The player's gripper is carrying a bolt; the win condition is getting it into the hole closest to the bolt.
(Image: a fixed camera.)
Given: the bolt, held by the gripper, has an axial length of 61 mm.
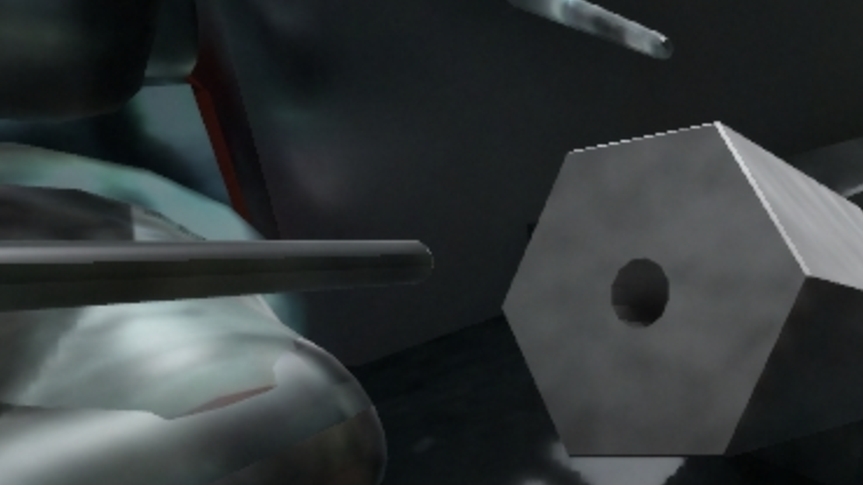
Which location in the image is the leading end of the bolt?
[420, 261]
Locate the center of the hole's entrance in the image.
[639, 292]
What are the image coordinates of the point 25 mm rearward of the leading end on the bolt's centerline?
[36, 275]
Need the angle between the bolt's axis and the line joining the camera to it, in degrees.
52°
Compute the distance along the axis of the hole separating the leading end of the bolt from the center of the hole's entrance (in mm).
19.0 mm
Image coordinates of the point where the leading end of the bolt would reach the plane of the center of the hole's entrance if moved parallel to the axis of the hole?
[569, 281]
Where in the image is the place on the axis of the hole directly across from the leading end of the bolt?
[502, 274]
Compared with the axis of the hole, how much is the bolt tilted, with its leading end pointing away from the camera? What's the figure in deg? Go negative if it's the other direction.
4
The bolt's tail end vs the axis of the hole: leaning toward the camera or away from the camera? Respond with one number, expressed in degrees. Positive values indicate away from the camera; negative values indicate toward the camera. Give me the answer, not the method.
-4
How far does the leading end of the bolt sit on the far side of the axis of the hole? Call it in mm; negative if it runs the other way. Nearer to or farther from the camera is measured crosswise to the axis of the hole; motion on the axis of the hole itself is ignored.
11.2
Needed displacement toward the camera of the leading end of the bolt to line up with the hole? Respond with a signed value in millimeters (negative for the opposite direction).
11.2
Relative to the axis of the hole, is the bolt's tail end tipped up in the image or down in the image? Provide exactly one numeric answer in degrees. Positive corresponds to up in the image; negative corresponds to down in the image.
-9
